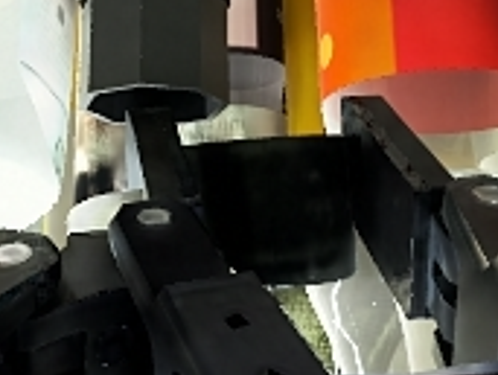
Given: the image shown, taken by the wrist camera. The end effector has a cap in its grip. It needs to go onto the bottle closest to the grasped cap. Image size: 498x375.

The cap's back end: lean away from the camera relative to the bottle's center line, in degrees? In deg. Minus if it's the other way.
12
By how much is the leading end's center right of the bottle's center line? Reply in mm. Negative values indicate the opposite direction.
18
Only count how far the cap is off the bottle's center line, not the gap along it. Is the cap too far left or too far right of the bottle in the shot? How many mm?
Right, 18 mm
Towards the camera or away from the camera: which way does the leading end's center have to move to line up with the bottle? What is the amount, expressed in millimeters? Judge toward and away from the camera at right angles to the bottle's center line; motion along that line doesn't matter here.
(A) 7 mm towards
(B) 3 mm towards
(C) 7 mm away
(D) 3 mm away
D
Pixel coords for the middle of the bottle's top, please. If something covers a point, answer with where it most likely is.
(152, 107)
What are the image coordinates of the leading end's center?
(250, 142)
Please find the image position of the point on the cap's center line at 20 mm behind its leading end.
(262, 255)
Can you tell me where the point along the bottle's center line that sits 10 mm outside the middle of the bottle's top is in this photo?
(152, 159)
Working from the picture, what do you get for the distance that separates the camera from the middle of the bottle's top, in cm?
18.1 cm
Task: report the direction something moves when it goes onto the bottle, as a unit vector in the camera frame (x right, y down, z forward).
[0.03, -0.93, 0.38]
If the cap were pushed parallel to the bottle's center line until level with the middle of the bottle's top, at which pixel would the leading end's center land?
(249, 101)
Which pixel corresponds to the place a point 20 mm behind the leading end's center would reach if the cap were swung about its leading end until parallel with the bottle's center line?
(253, 255)
